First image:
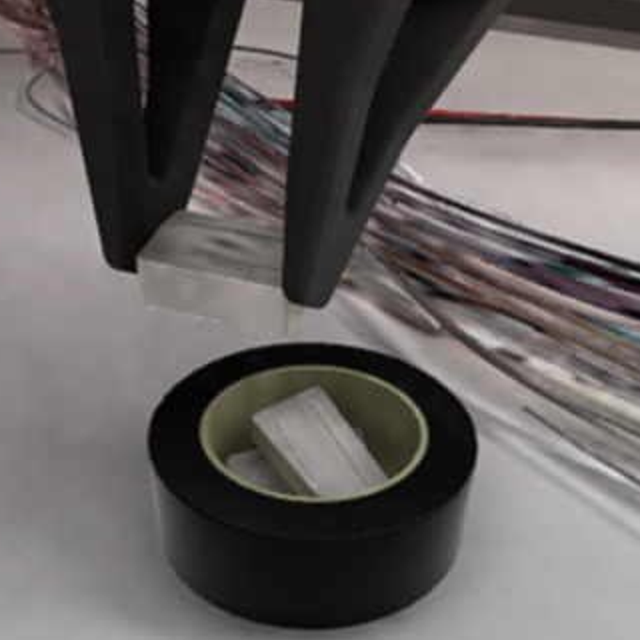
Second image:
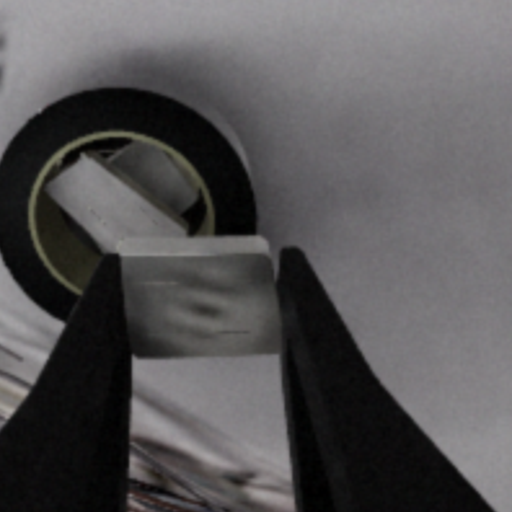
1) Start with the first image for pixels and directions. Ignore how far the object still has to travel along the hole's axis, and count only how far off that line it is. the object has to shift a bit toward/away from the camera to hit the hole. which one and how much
toward, 11.4 mm
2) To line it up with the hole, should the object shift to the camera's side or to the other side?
the camera's side
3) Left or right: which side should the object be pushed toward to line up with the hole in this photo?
right
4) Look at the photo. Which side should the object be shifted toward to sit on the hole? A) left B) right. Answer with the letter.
B
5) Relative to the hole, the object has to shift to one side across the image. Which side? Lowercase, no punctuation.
right
